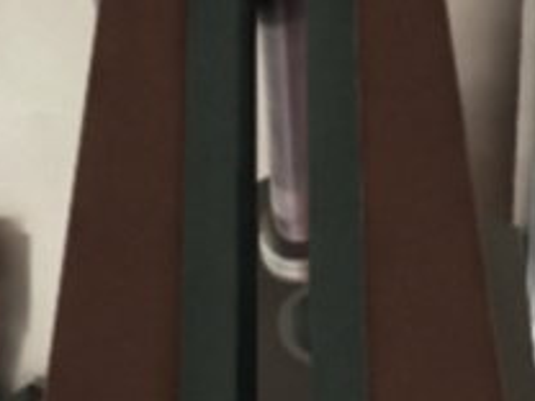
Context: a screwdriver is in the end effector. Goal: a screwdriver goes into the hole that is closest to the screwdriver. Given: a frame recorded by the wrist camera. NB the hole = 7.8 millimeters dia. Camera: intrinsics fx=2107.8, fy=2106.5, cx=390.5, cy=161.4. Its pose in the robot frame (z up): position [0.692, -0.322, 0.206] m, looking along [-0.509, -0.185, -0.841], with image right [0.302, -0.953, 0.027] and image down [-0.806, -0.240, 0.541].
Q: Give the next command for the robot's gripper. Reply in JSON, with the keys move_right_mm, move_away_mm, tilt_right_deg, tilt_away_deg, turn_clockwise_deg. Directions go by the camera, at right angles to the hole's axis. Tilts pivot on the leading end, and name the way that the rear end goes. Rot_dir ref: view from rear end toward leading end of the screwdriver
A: {"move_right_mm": 2.6, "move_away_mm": 0.1, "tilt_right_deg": 0, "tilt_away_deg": 9, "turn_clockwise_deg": 0}
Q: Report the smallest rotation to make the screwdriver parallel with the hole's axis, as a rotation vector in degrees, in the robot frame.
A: [-3, 9, 0]
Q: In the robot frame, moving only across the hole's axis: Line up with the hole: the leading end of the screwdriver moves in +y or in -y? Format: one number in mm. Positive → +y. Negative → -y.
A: -2.5
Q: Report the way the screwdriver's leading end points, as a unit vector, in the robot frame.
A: [-0.85, -0.27, -0.46]
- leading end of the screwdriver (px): (299,254)
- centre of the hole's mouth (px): (331,322)
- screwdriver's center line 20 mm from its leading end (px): (292,135)
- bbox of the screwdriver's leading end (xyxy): [262, 222, 336, 287]
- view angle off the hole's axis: 35°
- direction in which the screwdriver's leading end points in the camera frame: [-0.01, 0.50, 0.86]
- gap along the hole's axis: 10.5 mm
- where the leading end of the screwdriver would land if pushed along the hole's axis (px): (302,324)
